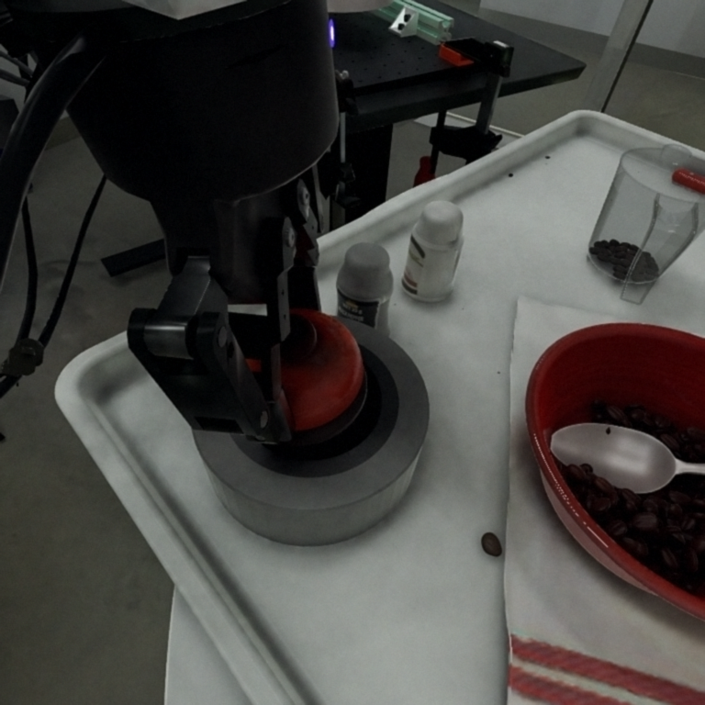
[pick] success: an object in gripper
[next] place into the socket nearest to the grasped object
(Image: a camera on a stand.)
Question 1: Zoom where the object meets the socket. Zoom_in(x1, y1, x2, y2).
zoom_in(140, 280, 480, 620)
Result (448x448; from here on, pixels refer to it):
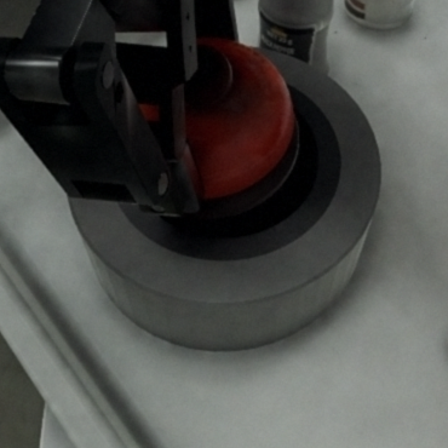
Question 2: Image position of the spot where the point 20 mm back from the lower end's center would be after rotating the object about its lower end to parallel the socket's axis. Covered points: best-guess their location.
[207, 108]
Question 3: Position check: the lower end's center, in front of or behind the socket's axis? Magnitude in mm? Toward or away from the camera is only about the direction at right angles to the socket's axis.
4.4 mm behind
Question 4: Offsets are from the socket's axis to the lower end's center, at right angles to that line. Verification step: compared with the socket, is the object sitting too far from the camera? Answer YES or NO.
YES
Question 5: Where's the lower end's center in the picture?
[209, 140]
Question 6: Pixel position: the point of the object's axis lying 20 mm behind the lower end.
[205, 109]
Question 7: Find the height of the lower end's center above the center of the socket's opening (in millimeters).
3.6
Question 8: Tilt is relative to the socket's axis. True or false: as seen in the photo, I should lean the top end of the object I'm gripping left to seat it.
False
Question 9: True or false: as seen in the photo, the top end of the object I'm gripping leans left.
True
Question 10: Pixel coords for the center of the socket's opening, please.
[226, 153]
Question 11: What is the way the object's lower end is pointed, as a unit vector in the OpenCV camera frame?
[-0.01, 0.64, 0.77]
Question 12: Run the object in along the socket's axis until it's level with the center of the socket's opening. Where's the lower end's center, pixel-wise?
[209, 145]
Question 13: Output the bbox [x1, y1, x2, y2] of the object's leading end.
[118, 74, 298, 220]
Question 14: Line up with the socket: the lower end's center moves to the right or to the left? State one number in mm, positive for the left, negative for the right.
-6.7
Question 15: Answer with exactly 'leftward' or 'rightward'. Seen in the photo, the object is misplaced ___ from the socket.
leftward
